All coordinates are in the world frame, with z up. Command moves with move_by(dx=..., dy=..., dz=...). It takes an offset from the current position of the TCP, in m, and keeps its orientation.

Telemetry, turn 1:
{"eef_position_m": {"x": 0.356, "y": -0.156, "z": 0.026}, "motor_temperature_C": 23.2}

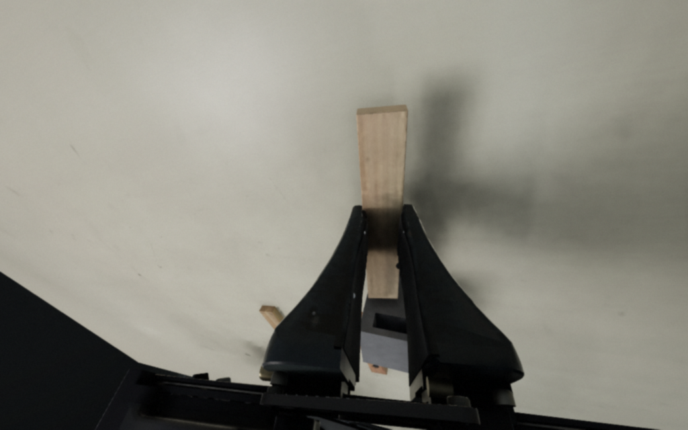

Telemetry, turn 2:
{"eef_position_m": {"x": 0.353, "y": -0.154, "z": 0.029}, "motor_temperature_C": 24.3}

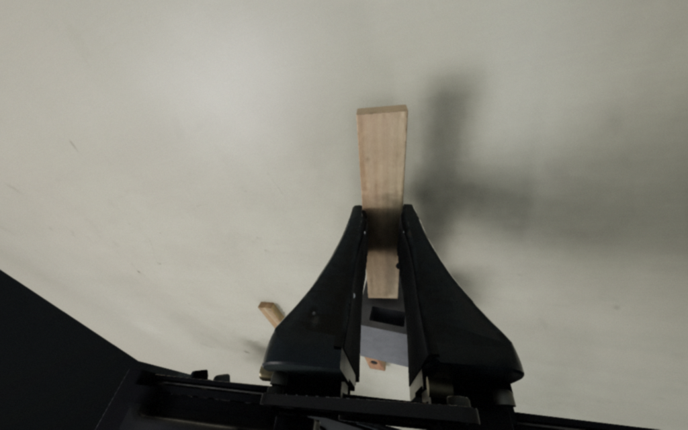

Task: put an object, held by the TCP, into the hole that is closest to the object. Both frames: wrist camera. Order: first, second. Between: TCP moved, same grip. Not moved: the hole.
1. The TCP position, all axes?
{"x": 0.353, "y": -0.154, "z": 0.029}
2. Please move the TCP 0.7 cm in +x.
move_by(dx=0.007, dy=0.000, dz=0.000)
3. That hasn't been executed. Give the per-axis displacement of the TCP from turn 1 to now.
{"x": -0.003, "y": 0.002, "z": 0.003}
